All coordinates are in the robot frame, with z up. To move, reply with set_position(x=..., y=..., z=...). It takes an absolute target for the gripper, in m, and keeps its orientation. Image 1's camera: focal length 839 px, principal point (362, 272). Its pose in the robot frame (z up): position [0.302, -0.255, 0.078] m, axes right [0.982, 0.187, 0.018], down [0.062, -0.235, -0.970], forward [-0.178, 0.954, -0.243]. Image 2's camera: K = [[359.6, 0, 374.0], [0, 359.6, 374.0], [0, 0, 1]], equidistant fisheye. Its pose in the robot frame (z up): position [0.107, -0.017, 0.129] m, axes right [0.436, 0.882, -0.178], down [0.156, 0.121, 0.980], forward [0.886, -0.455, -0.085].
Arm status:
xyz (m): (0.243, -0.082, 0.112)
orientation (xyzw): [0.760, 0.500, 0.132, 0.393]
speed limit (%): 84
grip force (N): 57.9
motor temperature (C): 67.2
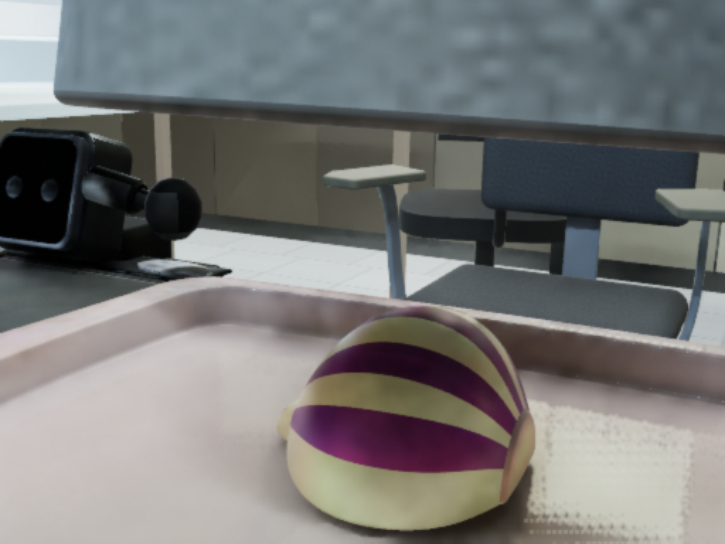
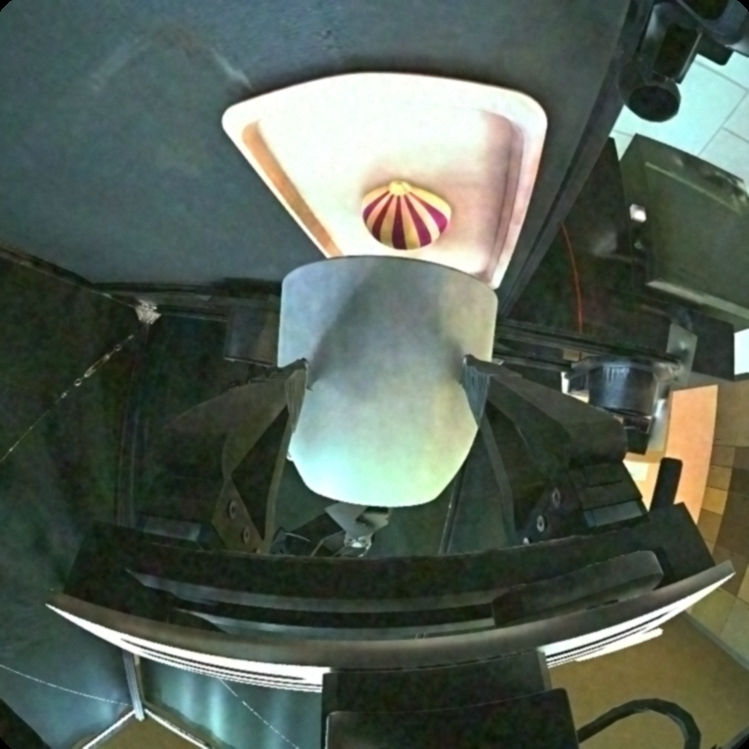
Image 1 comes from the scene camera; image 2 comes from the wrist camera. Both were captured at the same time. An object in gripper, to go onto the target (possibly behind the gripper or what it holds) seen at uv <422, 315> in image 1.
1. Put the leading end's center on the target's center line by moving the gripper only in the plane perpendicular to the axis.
set_position(x=0.242, y=-0.081, z=0.112)
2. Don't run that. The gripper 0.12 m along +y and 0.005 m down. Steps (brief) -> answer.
Now at (0.243, -0.082, 0.112)
Move by (0.000, 0.120, -0.005)
x: 0.243 + 0.000 = 0.243
y: -0.082 + 0.120 = 0.038
z: 0.112 - 0.005 = 0.107
Answer: set_position(x=0.243, y=0.038, z=0.107)
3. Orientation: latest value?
[0.760, 0.500, 0.132, 0.393]
